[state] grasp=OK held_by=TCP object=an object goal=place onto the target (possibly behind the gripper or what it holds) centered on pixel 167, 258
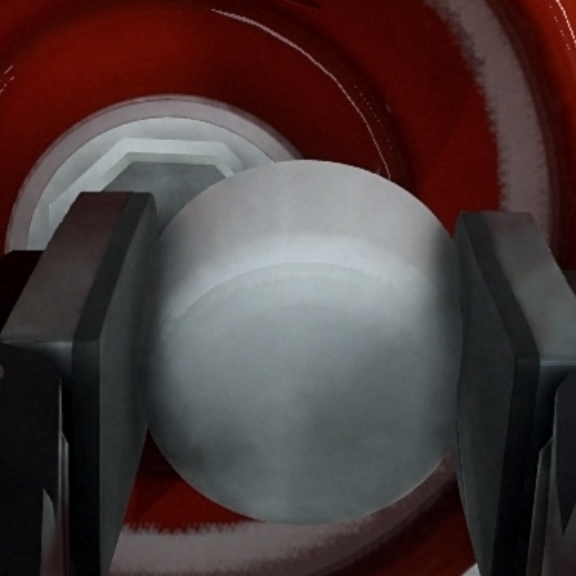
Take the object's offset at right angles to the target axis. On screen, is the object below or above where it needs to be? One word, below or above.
below
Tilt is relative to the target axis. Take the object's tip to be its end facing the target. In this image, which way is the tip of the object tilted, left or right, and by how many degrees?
Right, 5 degrees
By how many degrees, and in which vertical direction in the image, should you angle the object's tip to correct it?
26° down
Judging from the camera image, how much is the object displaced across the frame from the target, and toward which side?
13.4 mm toward the right
